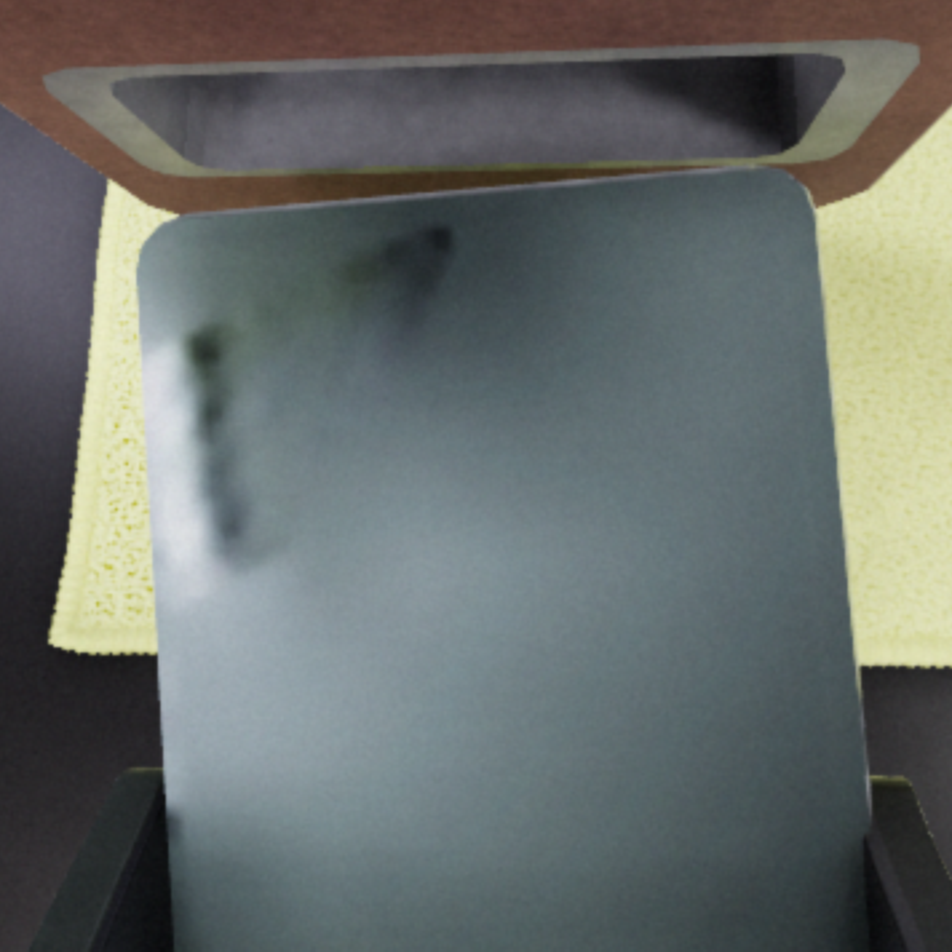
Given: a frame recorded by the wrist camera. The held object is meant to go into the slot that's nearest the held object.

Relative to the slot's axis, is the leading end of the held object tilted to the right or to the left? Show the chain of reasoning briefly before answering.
Leading end at (469, 202)
50 mm back along its center line: (502, 641)
If it were straight, that would be at (464, 658)
The difference has a component of 38.3 px to the right
At about 9.17 px/mm, that's 38.3 / 9.17 = 4.2 mm
Its rear end leans asin(4.2 / 50) = 5° that way, so its leading end points to the left
Answer: left

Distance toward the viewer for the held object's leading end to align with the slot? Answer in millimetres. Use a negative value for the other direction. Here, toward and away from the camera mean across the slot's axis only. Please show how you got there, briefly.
Leading end at (469, 202), slot at (473, 121)
Gap along the axis ≈ 8.4 mm
Pushed straight in, it lands at (470, 132)
Its miss has a component of 11.5 px away from the viewer
Scale that way ≈ 3.26 px/mm
Offset = 11.5 / 3.26 = 3.5 mm
Answer: 3.5

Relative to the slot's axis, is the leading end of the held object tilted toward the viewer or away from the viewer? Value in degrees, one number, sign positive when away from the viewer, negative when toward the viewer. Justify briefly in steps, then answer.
If it were straight, the held object would be seen about 73° from end-on
It's seen about 81° from end-on
Its rear end leans 81 - 73 = 8° away from the viewer, so its leading end points toward the viewer
Answer: -8

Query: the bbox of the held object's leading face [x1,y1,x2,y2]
[142, 155, 797, 238]

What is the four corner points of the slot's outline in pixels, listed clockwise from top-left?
(92, 78), (859, 51), (789, 156), (197, 171)

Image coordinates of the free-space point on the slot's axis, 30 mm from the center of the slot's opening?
(470, 385)

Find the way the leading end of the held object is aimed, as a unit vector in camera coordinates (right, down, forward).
[-0.07, -1.00, 0.05]

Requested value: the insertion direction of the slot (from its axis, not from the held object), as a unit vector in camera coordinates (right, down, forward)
[0.01, -0.98, 0.19]

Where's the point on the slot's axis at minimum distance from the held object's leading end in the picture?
(472, 192)
